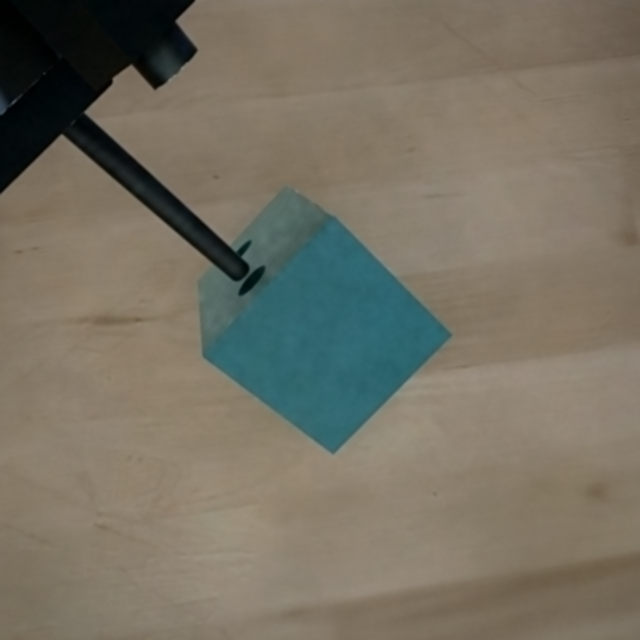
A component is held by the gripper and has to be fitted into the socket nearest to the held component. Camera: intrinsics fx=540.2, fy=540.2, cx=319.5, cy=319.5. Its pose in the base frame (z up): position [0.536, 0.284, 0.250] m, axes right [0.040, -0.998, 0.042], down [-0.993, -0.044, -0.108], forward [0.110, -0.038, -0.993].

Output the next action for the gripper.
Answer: It's lined up and straight, so guide it straight in.
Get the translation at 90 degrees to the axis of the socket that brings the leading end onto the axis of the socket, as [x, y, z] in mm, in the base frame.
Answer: [0.3, 0.0, -0.3]
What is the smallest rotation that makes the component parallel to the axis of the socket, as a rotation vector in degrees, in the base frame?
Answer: [-1, 0, 1]
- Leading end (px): (244, 275)
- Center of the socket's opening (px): (251, 280)
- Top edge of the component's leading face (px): (252, 267)
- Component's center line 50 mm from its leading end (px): (92, 140)
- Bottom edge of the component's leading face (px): (236, 284)
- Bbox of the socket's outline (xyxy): [238, 265, 265, 296]
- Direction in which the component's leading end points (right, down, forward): [0.68, 0.62, 0.40]
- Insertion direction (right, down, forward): [0.69, 0.61, 0.40]
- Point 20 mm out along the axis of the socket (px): (196, 232)
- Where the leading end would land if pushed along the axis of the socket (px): (251, 281)
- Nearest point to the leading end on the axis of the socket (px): (244, 274)
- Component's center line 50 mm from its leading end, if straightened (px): (90, 143)
